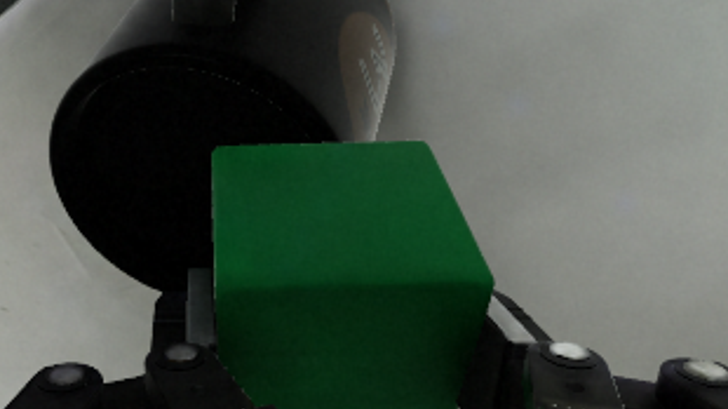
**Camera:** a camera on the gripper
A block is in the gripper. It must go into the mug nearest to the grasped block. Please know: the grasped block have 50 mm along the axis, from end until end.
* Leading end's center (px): (312, 226)
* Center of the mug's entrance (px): (191, 198)
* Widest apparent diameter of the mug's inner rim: 288 px
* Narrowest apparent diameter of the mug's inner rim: 215 px
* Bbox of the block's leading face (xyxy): [211, 137, 429, 301]
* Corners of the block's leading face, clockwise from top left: (211, 143), (429, 137), (398, 297), (214, 301)
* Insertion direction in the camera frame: [0.30, -0.65, 0.70]
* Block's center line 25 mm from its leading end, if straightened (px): (292, 296)
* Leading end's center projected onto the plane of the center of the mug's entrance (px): (318, 205)
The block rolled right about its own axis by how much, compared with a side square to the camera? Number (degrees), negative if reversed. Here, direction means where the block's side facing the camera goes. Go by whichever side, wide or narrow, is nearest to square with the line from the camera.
12.9
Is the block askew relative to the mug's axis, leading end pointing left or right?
Left
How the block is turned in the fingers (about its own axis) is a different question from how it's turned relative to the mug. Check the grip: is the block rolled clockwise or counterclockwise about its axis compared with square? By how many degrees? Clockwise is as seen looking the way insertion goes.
1.2° counterclockwise
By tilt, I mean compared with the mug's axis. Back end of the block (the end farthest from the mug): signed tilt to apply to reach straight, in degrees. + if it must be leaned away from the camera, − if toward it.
8.3°
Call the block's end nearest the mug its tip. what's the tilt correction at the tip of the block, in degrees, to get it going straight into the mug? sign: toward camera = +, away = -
+8.3°
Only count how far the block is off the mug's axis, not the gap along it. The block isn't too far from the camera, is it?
No, it isn't.
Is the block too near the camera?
Yes
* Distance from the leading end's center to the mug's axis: 34.7 mm
